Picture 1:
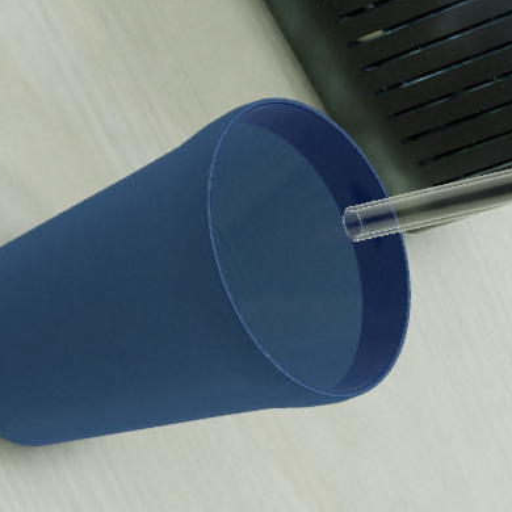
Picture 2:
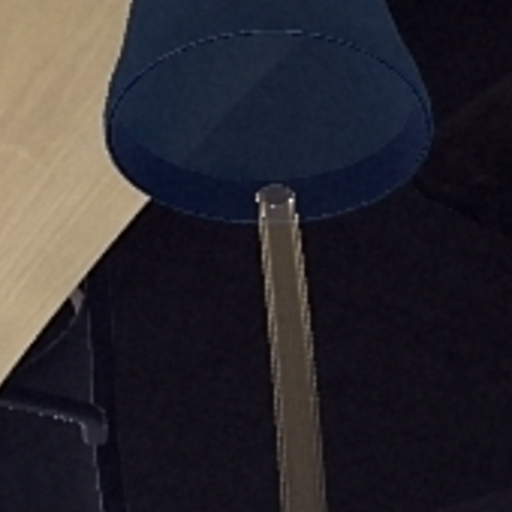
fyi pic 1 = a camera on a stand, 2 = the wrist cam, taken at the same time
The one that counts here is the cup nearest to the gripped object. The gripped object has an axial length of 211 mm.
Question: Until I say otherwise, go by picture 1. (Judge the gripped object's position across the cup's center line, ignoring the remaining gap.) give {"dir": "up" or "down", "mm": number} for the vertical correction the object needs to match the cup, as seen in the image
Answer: {"dir": "down", "mm": 2.3}
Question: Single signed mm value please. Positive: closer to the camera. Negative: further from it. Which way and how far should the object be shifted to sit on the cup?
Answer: -2.9
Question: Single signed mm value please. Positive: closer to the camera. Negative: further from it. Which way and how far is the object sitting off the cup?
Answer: 2.9
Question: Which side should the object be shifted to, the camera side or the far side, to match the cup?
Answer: The far side, 2.9 mm.
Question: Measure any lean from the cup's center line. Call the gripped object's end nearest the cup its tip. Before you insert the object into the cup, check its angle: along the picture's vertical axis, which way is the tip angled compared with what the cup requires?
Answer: Up
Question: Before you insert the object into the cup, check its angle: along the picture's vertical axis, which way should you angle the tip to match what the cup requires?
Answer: Down
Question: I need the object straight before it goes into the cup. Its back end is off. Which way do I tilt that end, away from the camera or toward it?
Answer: Toward the camera.
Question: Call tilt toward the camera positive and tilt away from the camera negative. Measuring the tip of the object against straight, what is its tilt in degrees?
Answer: +3.5°
